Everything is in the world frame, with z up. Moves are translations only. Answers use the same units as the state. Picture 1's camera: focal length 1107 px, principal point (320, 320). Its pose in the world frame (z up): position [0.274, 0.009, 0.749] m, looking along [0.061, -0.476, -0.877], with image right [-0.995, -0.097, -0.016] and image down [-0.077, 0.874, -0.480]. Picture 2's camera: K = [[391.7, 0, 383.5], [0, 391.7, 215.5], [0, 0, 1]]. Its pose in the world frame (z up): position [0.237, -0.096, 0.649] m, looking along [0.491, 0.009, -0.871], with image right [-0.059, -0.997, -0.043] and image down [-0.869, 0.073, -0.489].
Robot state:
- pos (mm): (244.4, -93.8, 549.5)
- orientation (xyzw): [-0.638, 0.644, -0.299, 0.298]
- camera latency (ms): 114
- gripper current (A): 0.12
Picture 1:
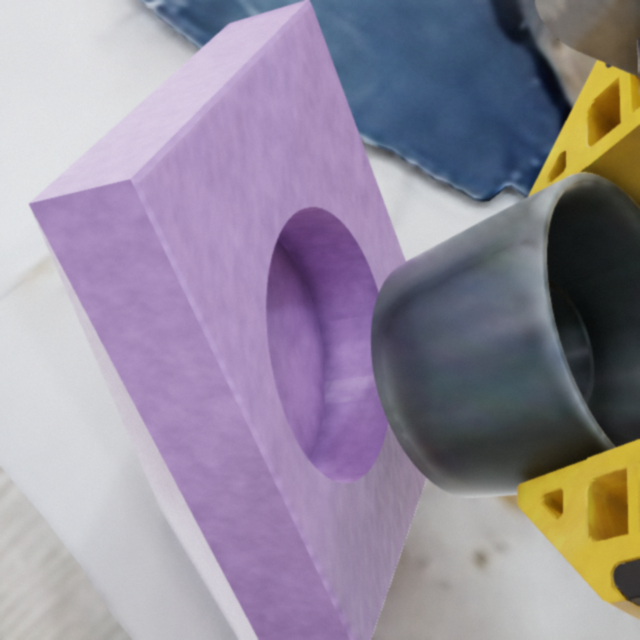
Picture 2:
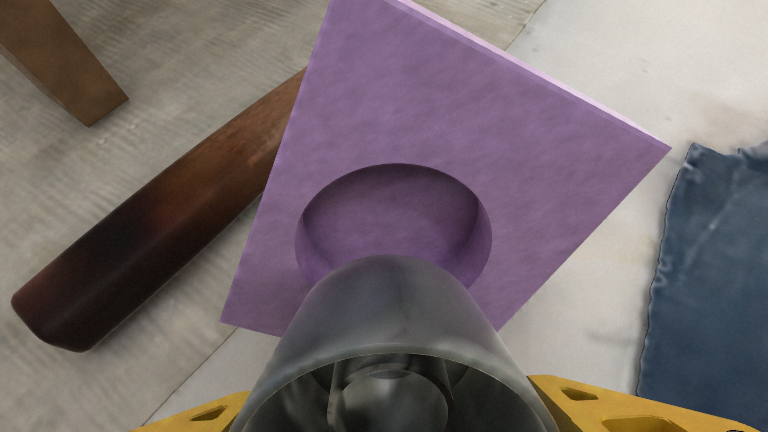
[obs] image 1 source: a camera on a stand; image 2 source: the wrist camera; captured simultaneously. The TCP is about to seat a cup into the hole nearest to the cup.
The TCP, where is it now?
(244.4, -93.8, 549.5)

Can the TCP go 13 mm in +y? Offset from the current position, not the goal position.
(0.0, 13.0, 0.0)
